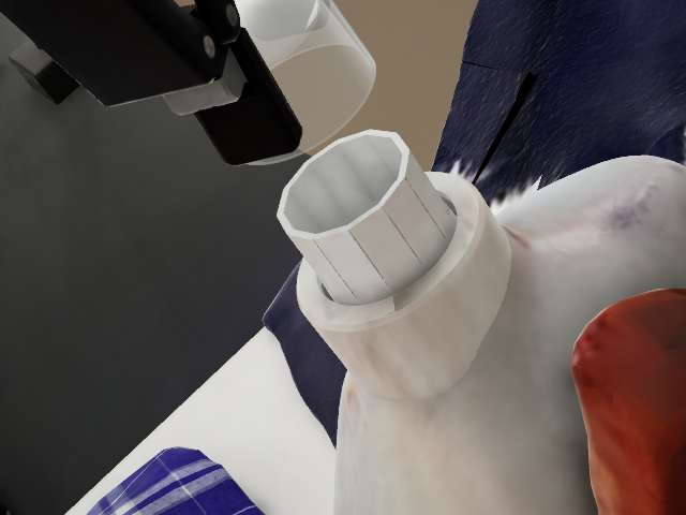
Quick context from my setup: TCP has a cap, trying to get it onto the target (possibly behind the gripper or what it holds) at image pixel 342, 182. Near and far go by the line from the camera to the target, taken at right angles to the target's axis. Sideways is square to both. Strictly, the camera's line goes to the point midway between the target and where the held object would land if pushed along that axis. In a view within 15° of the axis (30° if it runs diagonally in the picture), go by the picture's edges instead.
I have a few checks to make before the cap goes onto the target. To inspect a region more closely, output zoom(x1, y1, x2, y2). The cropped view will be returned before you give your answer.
zoom(140, 0, 450, 310)
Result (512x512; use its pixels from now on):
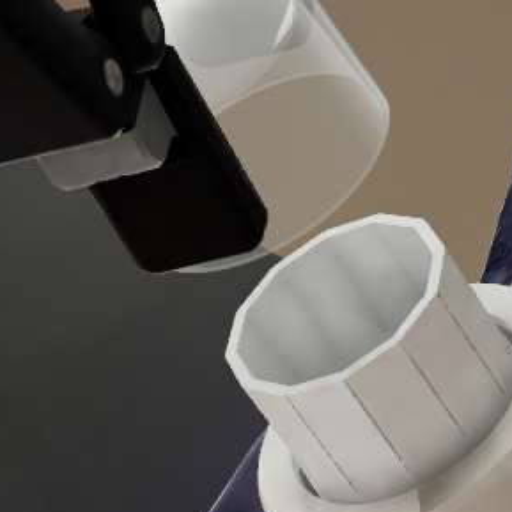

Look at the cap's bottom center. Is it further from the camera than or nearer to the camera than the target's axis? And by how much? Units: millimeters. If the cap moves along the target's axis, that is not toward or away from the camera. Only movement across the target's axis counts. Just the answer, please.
14.0 mm further

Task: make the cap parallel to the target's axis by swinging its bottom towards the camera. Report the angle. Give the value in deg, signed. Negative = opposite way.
2

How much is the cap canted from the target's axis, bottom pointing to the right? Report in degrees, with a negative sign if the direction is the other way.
-1
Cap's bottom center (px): [260, 169]
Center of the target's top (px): [333, 301]
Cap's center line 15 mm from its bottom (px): [215, 101]
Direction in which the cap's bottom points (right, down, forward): [0.45, 0.65, 0.61]
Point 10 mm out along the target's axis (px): [303, 258]
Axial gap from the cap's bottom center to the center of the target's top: 19.4 mm
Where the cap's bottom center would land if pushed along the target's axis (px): [319, 254]
